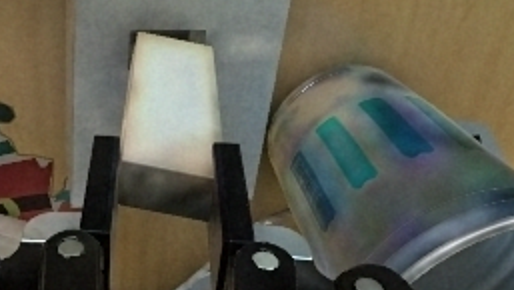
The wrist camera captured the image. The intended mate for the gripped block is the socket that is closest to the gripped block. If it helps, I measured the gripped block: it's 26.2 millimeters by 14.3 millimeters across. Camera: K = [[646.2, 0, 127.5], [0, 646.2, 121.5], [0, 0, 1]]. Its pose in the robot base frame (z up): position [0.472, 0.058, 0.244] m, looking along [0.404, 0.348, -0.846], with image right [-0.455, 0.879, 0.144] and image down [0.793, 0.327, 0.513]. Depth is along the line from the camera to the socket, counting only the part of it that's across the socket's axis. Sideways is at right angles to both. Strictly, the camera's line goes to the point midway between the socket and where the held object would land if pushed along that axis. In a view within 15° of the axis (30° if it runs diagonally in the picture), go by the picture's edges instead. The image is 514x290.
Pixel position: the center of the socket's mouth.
(166, 50)

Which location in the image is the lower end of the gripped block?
(171, 56)

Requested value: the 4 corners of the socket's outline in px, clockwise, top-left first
(129, 30), (206, 29), (201, 69), (127, 70)

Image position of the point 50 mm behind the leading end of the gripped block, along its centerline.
(169, 136)

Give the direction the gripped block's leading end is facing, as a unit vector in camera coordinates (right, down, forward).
[0.07, -0.53, 0.85]

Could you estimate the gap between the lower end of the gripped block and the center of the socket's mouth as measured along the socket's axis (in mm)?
5 mm

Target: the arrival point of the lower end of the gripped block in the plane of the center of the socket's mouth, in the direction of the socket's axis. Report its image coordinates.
(167, 50)

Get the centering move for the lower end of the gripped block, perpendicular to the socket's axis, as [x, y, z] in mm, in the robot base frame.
[0.1, -0.4, 0.0]

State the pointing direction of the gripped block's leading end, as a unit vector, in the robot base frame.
[-0.11, 0.18, -0.98]

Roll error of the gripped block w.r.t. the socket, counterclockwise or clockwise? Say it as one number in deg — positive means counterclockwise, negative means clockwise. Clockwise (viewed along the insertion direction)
-8

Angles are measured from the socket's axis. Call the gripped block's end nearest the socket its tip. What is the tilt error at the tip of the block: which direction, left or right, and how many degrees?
Right, 11°

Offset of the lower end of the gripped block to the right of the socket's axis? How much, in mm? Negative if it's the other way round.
0

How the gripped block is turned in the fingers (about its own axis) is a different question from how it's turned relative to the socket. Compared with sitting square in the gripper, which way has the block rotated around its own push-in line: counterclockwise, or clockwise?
It has rotated clockwise, by 9 degrees.

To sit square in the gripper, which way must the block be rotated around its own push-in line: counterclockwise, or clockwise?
It must be rotated counterclockwise, by 9 degrees.

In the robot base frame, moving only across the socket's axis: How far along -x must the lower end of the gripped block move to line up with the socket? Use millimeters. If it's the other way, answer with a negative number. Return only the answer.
0

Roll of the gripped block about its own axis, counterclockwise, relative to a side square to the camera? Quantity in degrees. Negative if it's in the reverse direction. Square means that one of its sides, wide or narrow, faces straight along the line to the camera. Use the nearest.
-12
